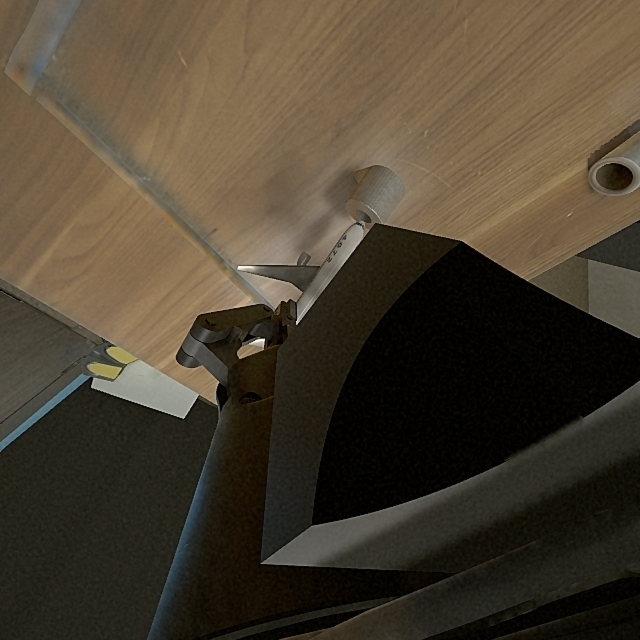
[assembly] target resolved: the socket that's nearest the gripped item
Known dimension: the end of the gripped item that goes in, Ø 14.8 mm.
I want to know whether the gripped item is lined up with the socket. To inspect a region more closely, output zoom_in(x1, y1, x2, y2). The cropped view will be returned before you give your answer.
zoom_in(300, 200, 400, 300)
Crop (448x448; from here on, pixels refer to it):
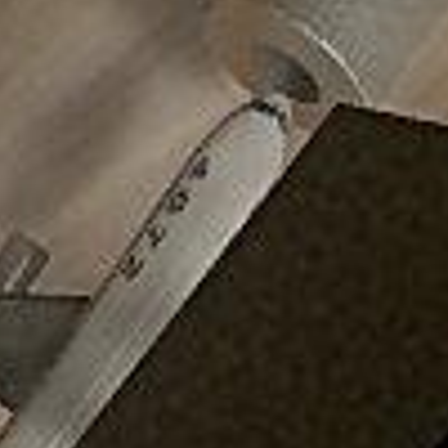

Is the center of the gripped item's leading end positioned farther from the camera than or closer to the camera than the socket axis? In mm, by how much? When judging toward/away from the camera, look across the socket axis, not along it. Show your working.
Leading end at (283, 93), socket at (284, 74)
Gap along the axis ≈ 2.7 mm
Pushed straight in, it lands at (292, 81)
Its miss has a component of 0.6 px farther from the camera
Scale that way ≈ 2.23 px/mm
Offset = 0.6 / 2.23 = 0.3 mm
=> 0.3 mm farther

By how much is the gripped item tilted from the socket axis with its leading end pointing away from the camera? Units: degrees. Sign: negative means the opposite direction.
-4
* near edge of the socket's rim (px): (295, 58)
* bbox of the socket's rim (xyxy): [249, 43, 320, 103]
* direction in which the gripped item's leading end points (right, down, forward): [0.57, -0.80, -0.16]
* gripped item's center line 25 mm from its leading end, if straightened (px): (206, 205)
